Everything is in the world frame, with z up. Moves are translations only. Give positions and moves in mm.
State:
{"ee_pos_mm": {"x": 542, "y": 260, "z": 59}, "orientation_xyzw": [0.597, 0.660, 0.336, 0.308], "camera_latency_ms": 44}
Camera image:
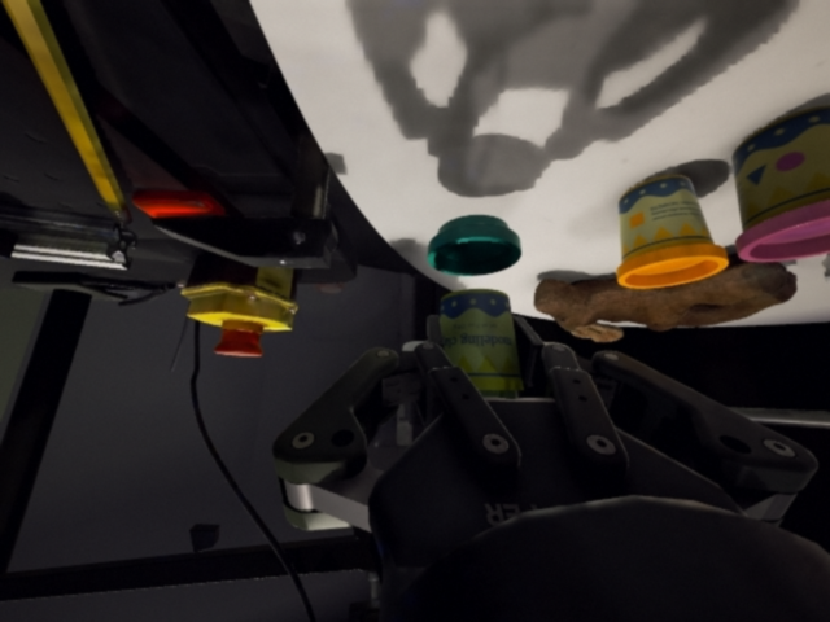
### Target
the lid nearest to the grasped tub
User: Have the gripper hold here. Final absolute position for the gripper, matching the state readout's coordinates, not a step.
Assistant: {"x": 542, "y": 260, "z": 59}
